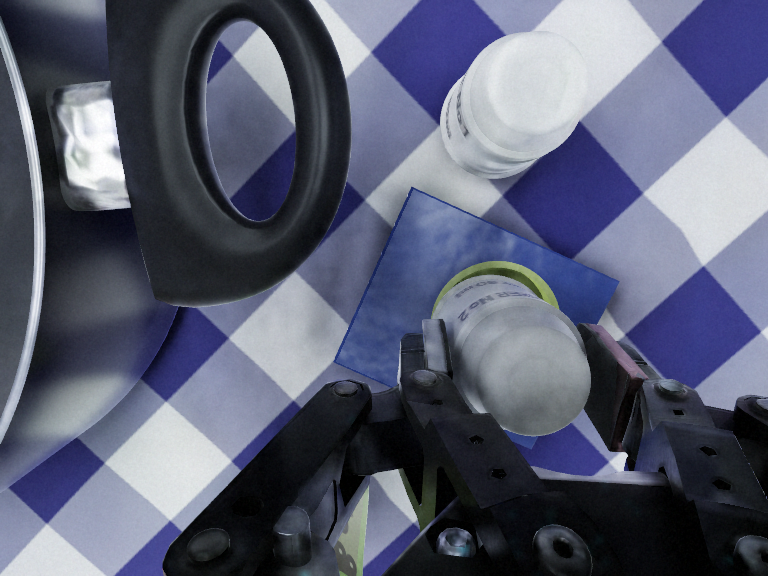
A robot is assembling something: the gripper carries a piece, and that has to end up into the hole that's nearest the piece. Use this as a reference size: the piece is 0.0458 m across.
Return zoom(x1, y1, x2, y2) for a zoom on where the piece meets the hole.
zoom(370, 210, 650, 490)
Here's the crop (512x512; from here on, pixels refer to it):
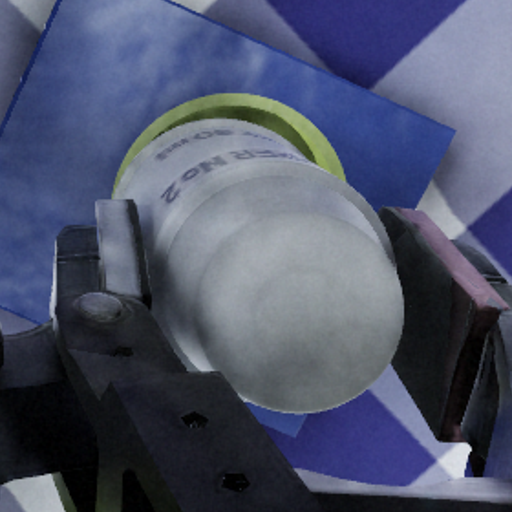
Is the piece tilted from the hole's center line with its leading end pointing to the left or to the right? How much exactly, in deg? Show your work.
Leading end at (217,227)
50 mm back along its center line: (271,283)
If it were straight, that would be at (271,301)
The difference has a component of 0.9 px to the left
At about 6.39 px/mm, that's 0.9 / 6.39 = 0.1 mm
Its back end leans asin(0.1 / 50) = 0° that way
Answer: 0°
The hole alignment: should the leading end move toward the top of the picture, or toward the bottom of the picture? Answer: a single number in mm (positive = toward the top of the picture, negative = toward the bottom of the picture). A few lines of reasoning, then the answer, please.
Leading end at (217,227), hole at (229,211)
Gap along the axis ≈ 14.5 mm
Pushed straight in, it lands at (206,211)
Its miss has a component of 1.0 px toward the bottom of the picture
Scale that way ≈ 4.35 px/mm
Offset = 1.0 / 4.35 = 0.2 mm
Answer: 0.2
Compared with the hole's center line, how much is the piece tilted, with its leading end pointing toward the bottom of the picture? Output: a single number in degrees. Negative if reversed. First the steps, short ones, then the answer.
Leading end at (217,227)
50 mm back along its center line: (271,283)
If it were straight, that would be at (271,301)
The difference has a component of 18.4 px toward the top of the picture
At about 6.13 px/mm, that's 18.4 / 6.13 = 3.0 mm
Its back end leans asin(3.0 / 50) = 3° that way, so its leading end points toward the bottom of the picture
Answer: 3
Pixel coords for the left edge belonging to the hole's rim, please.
(122,210)
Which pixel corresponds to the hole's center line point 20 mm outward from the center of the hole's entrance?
(247,232)
